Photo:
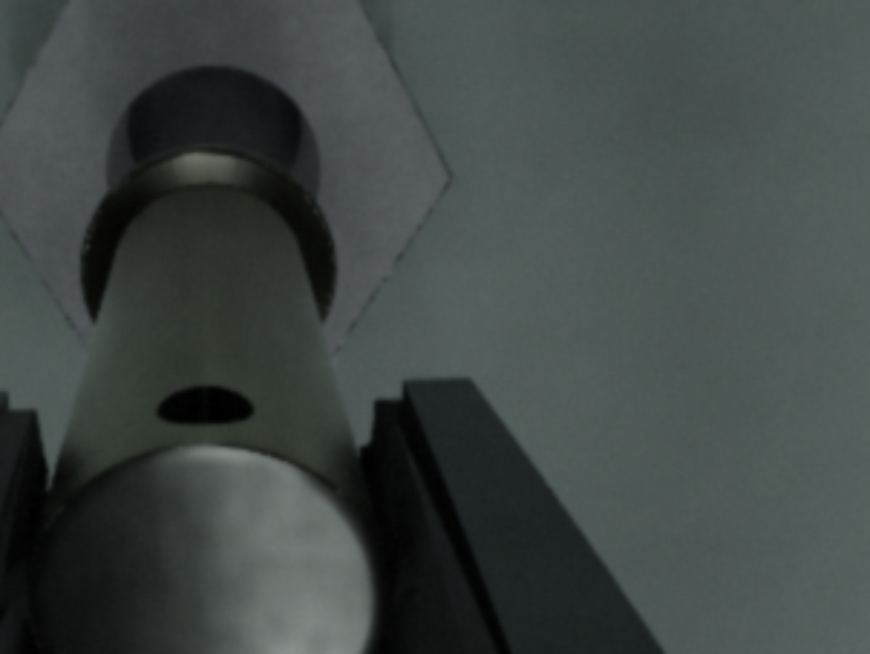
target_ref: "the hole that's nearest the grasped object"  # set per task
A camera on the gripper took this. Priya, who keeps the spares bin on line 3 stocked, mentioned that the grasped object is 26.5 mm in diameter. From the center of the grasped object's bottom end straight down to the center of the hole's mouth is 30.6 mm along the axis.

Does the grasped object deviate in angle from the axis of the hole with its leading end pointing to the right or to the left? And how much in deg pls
Left, 1°
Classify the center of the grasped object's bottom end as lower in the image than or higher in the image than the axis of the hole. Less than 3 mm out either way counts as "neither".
Lower
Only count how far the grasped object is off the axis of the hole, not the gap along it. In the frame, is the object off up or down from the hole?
down
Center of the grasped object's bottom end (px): (208, 266)
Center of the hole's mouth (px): (213, 171)
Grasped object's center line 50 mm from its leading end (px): (208, 484)
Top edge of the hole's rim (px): (213, 65)
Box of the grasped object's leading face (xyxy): [83, 143, 333, 382]
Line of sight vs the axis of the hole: 11°
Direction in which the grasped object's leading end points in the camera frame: [0.02, -0.45, 0.89]
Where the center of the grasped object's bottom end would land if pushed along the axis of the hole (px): (210, 203)
